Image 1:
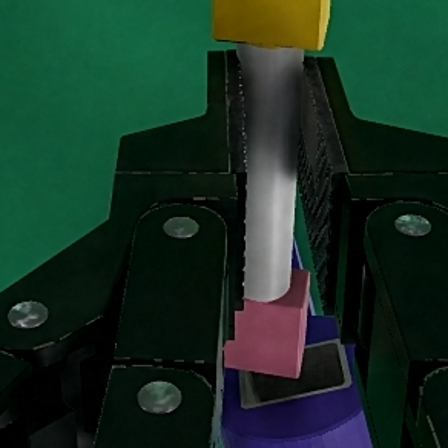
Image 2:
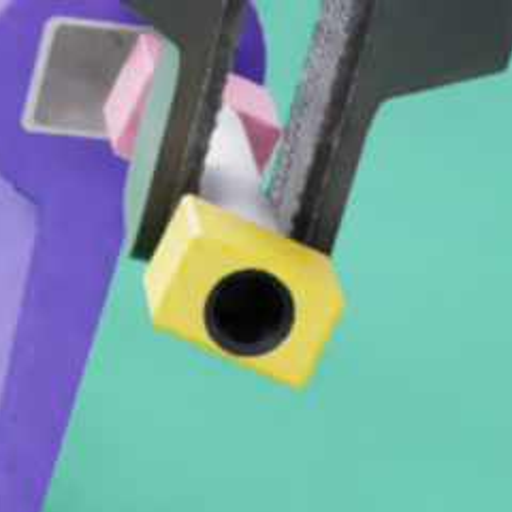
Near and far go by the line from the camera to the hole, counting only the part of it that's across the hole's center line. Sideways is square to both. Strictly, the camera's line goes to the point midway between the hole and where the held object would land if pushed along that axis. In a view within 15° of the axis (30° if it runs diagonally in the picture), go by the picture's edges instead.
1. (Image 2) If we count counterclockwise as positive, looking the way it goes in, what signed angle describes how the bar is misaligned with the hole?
-14°
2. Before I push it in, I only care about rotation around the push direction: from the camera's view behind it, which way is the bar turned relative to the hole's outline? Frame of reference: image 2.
Clockwise
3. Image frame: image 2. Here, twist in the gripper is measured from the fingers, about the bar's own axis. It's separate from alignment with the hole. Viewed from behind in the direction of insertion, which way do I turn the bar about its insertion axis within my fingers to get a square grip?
Anticlockwise
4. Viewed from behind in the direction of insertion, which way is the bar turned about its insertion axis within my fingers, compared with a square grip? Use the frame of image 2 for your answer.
Clockwise
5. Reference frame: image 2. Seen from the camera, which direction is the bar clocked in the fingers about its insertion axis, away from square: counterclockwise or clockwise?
clockwise
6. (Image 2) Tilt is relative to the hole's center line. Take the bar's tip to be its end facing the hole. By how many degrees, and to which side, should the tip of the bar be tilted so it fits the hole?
4° to the left
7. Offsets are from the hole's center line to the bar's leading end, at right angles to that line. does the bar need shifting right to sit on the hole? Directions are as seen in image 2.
no
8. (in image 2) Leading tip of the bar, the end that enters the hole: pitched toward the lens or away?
Away
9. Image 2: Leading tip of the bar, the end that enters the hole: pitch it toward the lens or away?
Toward the lens
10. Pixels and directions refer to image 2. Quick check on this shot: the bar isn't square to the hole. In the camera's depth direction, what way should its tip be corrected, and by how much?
Toward the camera, 17°
